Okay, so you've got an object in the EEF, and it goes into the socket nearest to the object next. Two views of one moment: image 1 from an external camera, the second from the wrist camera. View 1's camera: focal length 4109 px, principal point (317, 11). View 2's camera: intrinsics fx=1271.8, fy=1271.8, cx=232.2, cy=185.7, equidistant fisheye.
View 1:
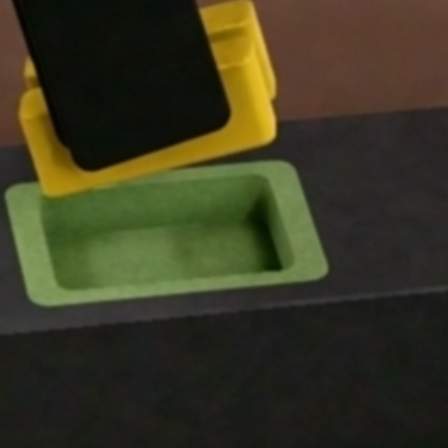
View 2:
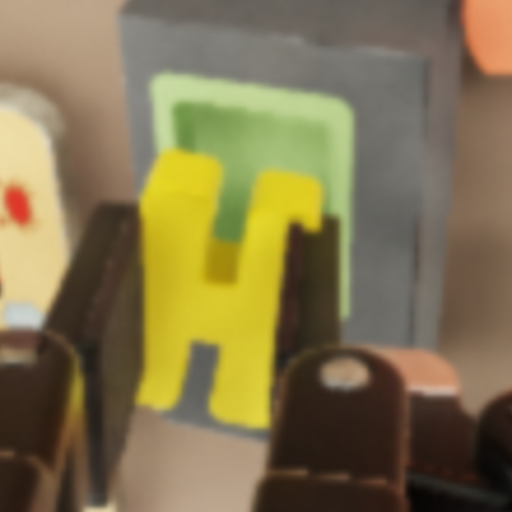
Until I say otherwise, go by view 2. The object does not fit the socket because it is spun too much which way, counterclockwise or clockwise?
clockwise
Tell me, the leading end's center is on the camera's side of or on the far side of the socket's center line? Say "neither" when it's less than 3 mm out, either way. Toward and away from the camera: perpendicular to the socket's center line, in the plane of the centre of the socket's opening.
neither
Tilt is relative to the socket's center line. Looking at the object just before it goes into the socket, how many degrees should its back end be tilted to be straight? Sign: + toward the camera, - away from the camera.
-18°
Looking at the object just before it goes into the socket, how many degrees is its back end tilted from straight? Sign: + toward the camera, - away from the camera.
+18°
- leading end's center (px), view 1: (161, 138)
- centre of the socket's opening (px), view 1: (164, 231)
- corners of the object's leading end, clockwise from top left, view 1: (51, 133), (275, 76), (276, 143), (44, 202)
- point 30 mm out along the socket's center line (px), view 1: (166, 46)
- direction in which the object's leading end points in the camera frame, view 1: [0.26, 0.89, 0.37]
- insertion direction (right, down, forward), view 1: [-0.03, 0.84, 0.54]
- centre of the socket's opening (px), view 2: (253, 204)
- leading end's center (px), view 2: (221, 268)
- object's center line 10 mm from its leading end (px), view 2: (213, 304)
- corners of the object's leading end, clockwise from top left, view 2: (158, 145), (325, 178), (279, 382), (125, 351)
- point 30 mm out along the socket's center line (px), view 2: (183, 345)
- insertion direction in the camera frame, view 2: [0.31, -0.59, 0.75]
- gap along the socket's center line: 15 mm
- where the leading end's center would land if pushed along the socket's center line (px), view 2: (254, 201)
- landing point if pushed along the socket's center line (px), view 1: (161, 230)
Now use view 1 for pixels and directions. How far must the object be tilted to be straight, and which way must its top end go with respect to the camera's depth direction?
10 degrees, top end toward the camera
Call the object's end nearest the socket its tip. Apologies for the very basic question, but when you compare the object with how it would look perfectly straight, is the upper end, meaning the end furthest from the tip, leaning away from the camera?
Yes
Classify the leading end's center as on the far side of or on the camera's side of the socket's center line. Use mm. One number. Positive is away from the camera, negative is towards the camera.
0
